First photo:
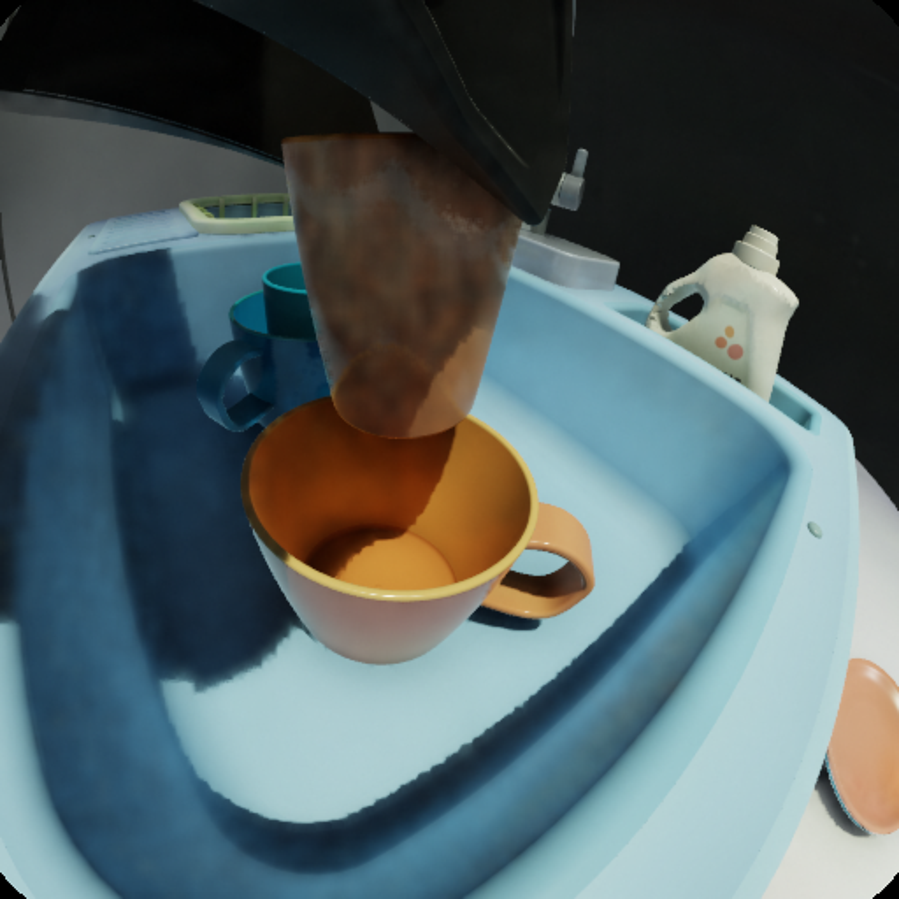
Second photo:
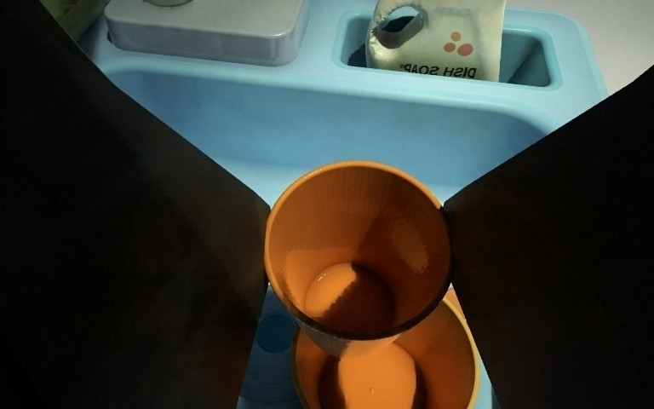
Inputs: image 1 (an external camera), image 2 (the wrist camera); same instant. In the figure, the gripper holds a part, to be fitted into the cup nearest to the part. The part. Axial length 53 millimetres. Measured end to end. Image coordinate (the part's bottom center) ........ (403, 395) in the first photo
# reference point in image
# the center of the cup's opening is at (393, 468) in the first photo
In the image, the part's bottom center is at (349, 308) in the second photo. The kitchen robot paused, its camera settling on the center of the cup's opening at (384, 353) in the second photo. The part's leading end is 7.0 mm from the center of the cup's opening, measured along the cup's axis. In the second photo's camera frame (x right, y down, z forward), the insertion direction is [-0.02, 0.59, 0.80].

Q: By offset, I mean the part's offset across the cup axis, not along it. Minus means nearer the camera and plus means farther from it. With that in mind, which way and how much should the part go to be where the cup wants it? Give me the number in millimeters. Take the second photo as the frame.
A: -8.2 mm

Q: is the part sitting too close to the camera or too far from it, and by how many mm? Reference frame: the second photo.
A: too far from the camera, 8.2 mm

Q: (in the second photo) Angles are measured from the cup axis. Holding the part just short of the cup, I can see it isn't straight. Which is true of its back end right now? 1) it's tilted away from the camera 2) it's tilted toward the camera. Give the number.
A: 2

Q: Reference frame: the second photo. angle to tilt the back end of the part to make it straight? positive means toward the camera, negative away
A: -8°

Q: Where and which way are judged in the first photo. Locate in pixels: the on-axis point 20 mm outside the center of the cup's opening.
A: (406, 376)

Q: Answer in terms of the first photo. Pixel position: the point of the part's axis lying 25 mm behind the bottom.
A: (405, 284)

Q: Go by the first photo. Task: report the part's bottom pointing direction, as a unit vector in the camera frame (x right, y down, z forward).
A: [-0.07, 0.74, 0.67]

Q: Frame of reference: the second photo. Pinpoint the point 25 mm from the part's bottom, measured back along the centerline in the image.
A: (352, 283)

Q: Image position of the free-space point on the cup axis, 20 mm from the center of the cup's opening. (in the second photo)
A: (393, 329)

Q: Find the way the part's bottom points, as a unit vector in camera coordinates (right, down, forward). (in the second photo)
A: [0.00, 0.47, 0.88]

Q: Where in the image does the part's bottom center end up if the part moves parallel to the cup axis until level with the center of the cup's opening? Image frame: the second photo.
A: (348, 317)

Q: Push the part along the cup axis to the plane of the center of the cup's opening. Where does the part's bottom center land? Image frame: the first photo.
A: (399, 421)

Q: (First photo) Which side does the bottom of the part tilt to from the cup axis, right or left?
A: right

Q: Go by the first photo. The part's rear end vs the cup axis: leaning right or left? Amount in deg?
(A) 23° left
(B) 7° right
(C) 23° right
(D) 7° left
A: D
